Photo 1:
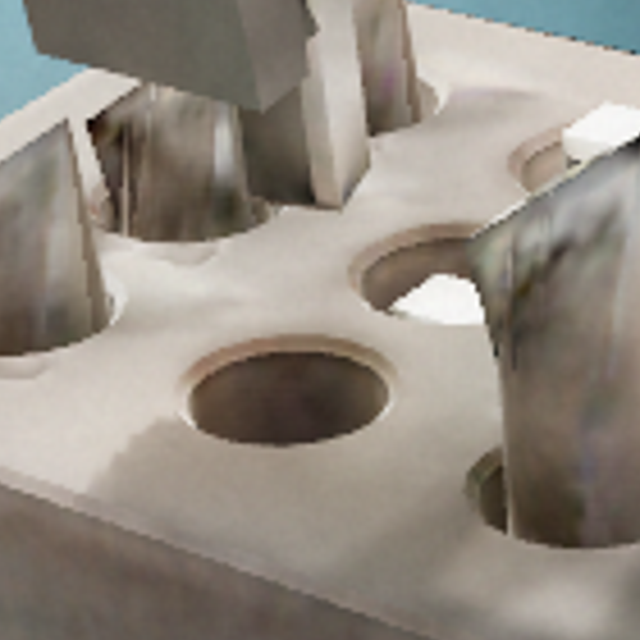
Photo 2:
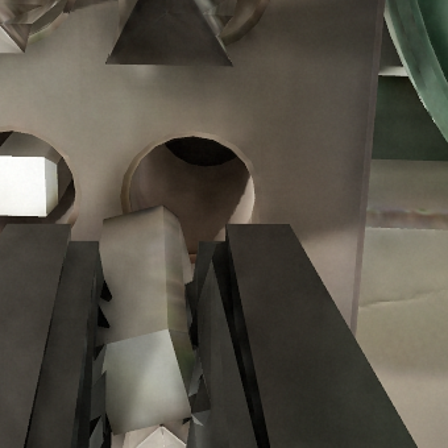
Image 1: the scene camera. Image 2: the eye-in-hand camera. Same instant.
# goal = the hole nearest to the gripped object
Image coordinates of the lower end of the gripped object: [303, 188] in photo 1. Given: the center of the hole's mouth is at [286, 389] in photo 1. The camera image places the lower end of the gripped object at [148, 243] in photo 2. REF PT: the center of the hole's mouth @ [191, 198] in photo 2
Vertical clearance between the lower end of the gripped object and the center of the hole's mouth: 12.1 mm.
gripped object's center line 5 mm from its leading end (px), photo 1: [293, 114]
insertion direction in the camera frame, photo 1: [0.16, 0.91, 0.38]
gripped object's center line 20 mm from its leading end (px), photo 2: [147, 354]
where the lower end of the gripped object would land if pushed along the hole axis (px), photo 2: [161, 194]
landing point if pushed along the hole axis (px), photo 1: [319, 371]
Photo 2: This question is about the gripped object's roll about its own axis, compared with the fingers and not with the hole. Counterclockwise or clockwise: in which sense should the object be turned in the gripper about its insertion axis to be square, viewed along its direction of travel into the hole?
Clockwise
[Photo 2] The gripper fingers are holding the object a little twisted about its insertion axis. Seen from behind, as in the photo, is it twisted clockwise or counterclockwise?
Counterclockwise
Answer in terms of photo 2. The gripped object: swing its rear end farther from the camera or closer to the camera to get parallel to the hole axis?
farther
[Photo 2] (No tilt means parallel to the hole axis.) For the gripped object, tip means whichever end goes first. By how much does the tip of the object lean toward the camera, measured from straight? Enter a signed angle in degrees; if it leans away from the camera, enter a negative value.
-3°
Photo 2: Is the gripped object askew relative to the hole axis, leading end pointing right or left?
left
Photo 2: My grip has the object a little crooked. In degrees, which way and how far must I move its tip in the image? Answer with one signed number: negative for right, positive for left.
-5°
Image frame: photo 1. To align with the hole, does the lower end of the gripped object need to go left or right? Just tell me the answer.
left
